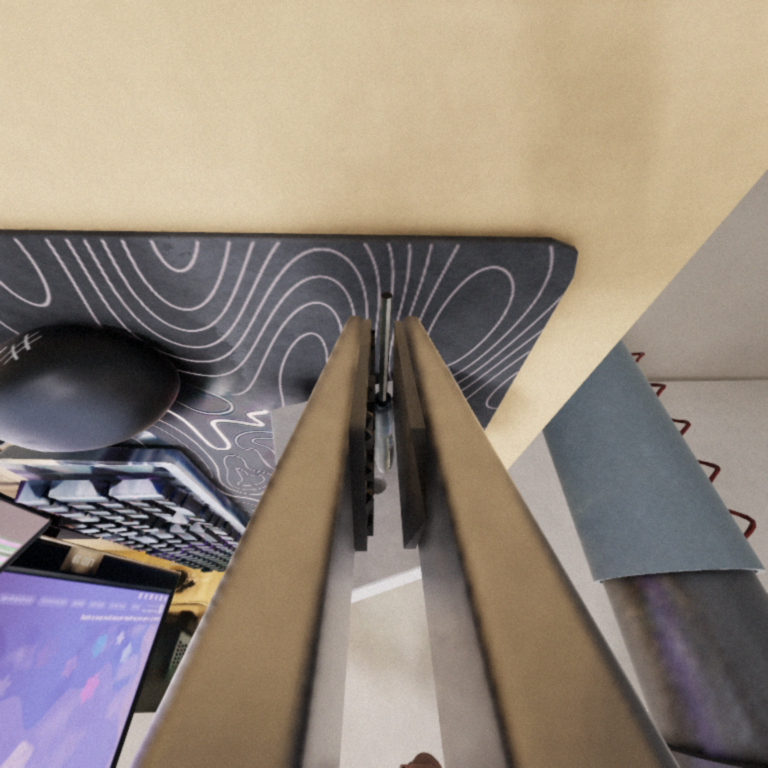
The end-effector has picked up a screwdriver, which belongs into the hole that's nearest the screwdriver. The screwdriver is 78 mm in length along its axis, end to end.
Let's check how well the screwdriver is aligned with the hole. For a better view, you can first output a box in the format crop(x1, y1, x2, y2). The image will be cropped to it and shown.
crop(330, 420, 430, 520)
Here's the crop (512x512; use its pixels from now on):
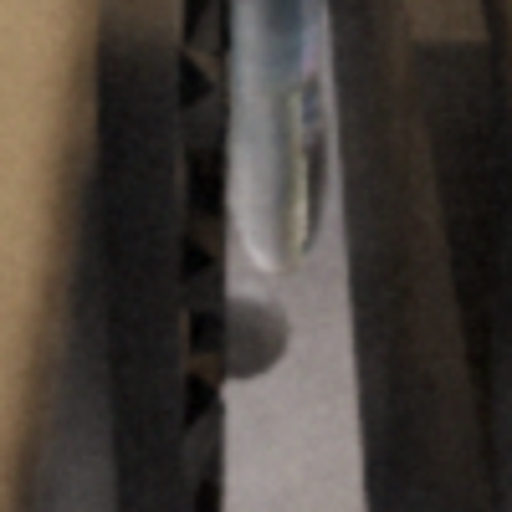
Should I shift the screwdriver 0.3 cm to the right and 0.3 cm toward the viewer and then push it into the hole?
No. That move goes the wrong way. Move the screwdriver 0.3 cm to the left and 0.3 cm toward the viewer. Then push it straight in.
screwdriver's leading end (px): (279, 242)
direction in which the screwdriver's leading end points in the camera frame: [0.00, 0.61, 0.79]
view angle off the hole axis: 19°
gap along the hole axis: 1.0 cm
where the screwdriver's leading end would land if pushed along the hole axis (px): (280, 290)
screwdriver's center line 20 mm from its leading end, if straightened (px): (278, 122)
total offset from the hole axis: 0.4 cm
